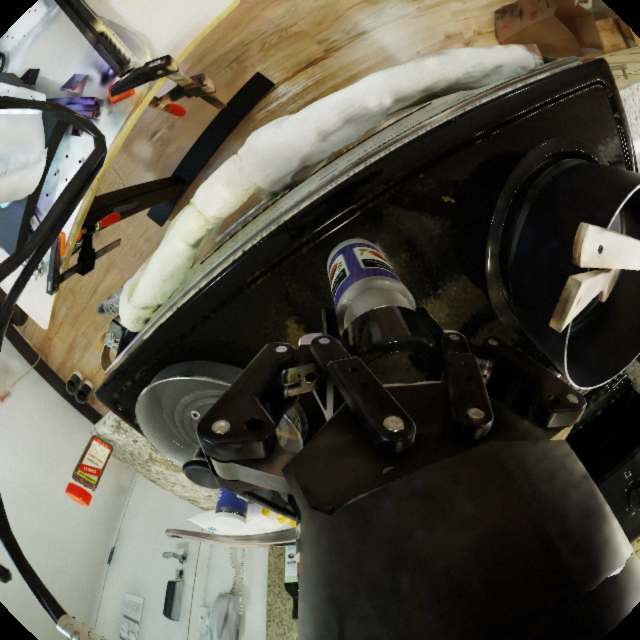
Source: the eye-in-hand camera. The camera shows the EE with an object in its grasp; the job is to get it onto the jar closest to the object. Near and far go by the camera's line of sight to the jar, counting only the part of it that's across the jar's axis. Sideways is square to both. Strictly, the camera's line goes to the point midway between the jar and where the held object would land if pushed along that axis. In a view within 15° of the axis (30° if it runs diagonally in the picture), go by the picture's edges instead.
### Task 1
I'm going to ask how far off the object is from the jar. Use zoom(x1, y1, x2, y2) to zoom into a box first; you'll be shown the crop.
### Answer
zoom(310, 250, 460, 400)
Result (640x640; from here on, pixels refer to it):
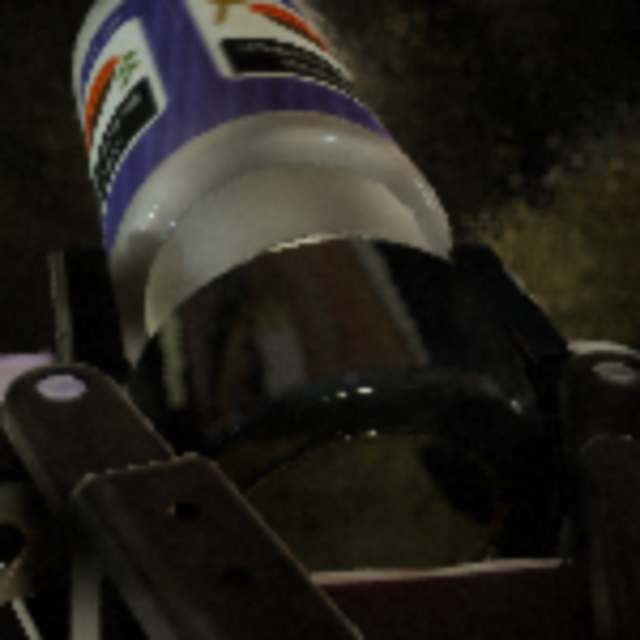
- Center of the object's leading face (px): [320, 395]
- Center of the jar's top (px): [320, 374]
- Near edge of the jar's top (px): [269, 244]
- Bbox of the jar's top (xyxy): [162, 231, 471, 497]
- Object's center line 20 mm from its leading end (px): [356, 526]
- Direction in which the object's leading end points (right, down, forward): [-0.03, -0.62, 0.78]
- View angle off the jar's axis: 37.2°
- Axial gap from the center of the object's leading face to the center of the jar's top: 7.5 mm
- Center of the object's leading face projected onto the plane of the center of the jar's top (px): [306, 359]
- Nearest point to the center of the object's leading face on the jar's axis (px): [334, 410]
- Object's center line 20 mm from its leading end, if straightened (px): [362, 508]
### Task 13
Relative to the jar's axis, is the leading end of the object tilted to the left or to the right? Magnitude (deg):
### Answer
Right, 3.5°
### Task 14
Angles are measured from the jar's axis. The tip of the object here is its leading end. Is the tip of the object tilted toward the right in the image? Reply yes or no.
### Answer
yes
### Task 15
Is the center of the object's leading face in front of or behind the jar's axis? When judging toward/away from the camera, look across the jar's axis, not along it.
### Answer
In front
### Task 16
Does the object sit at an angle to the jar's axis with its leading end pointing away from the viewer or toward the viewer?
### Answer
Toward
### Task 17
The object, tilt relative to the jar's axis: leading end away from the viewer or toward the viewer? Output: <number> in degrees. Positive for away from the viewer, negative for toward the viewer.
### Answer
-6.8
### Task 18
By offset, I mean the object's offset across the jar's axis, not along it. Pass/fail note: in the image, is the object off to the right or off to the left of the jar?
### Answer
Off to the left
